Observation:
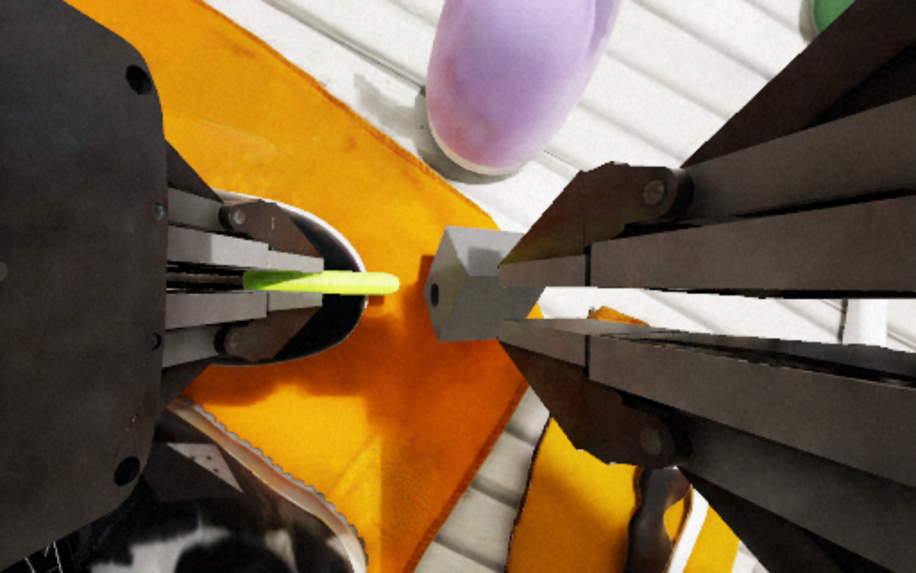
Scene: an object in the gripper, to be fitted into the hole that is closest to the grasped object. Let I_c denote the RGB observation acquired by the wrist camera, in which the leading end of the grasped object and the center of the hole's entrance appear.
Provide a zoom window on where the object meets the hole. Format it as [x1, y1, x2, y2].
[290, 230, 470, 410]
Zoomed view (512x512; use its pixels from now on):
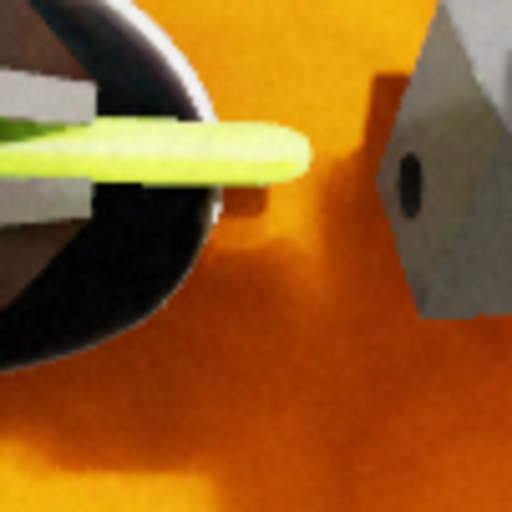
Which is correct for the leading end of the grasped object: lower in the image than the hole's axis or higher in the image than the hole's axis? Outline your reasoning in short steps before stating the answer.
Leading end at [305, 155], hole at [410, 186]
Gap along the axis ≈ 20.6 mm
Pushed straight in, it lands at [419, 157]
Its miss has a component of 29.4 px up in the image
Scale that way ≈ 5.61 px/mm
Offset = 29.4 / 5.61 = 5.2 mm
Final answer: higher
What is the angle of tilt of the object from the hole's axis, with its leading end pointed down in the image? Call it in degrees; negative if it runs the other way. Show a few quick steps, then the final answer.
Leading end at [305, 155]
30 mm back along its center line: [119, 149]
If it were straight, that would be at [119, 152]
The difference has a component of 2.5 px up in the image
At about 6.4 px/mm, that's 2.5 / 6.4 = 0.4 mm
Its back end leans asin(0.4 / 30) = 1° that way, so its leading end points down in the image
Final answer: 1
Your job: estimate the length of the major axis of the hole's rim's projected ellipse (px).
69
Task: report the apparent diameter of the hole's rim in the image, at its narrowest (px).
25
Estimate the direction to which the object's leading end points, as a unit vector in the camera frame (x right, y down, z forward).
[0.90, 0.03, 0.44]
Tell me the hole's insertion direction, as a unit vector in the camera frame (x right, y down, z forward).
[0.91, 0.01, 0.42]
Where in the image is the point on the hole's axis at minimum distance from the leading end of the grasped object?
[298, 186]
